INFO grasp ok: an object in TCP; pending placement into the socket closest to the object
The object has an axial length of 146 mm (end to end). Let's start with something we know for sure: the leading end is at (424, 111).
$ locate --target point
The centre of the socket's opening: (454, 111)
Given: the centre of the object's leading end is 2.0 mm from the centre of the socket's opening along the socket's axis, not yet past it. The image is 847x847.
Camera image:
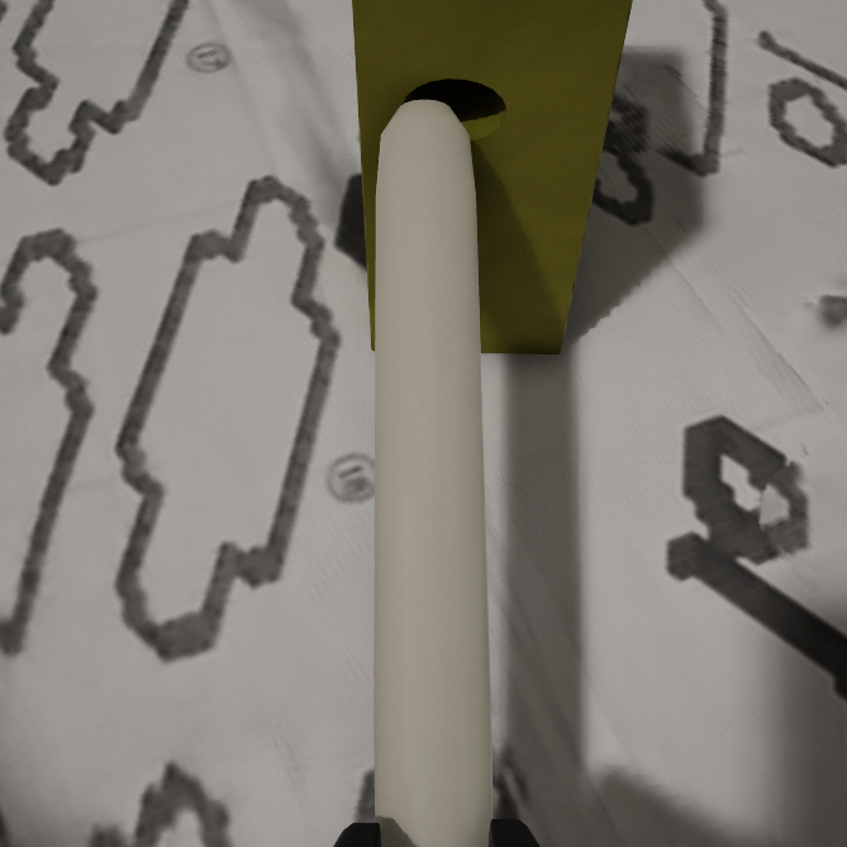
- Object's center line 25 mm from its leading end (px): (427, 285)
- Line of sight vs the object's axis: 53°
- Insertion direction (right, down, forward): [-0.01, -0.85, 0.52]
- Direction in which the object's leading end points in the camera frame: [-0.03, -0.92, 0.38]
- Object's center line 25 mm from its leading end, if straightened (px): (421, 265)
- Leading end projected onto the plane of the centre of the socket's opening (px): (425, 101)
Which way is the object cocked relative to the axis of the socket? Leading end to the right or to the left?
Left
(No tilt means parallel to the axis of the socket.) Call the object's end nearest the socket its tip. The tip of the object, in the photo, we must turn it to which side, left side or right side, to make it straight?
right
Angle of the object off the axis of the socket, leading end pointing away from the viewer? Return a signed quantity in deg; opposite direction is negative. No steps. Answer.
-9
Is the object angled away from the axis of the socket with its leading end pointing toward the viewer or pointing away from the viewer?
Toward
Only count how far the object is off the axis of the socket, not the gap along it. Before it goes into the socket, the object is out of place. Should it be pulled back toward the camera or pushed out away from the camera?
Pushed out
